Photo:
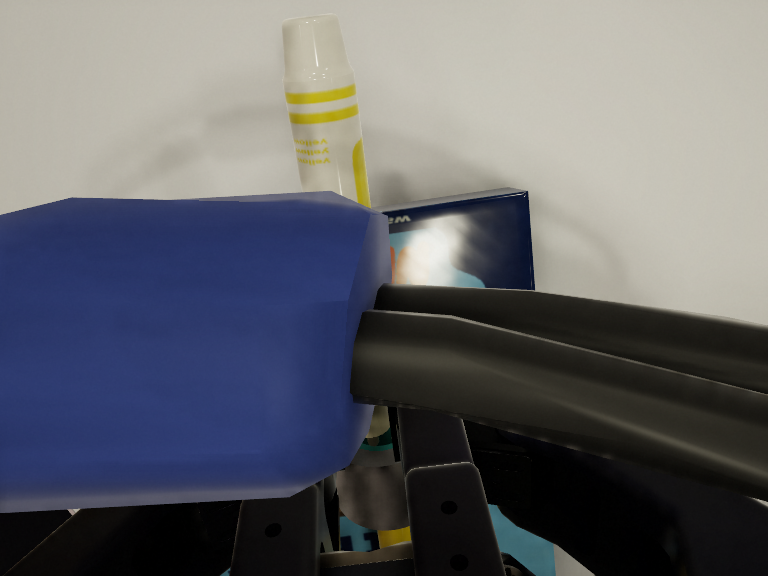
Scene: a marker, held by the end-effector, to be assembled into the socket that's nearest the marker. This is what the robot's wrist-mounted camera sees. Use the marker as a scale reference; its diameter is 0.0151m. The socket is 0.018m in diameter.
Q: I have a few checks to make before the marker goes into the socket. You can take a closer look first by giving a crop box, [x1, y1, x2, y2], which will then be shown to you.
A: [290, 360, 450, 520]
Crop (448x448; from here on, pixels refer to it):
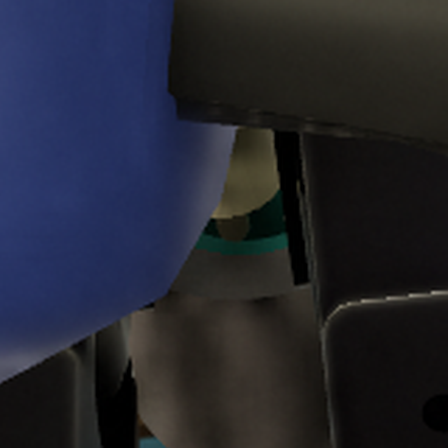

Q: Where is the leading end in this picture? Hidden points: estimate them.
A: [235, 238]

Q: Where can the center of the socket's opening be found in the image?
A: [253, 180]

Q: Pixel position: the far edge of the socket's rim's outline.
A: [244, 126]

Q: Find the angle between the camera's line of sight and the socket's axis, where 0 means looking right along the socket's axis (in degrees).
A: 49 degrees

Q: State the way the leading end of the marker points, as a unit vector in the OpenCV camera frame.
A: [0.11, 0.88, 0.45]

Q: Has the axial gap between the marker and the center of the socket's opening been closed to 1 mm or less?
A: yes

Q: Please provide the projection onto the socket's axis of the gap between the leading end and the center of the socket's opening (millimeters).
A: 0 mm

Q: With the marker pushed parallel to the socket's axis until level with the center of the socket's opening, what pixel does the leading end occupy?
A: [235, 238]

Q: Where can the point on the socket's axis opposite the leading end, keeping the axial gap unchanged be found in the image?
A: [253, 179]

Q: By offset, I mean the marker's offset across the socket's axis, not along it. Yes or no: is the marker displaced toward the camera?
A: Yes

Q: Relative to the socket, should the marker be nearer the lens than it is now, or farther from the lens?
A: Farther

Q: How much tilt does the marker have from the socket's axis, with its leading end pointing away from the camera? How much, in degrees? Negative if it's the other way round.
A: -1

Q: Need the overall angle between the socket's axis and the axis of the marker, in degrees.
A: 1 degree
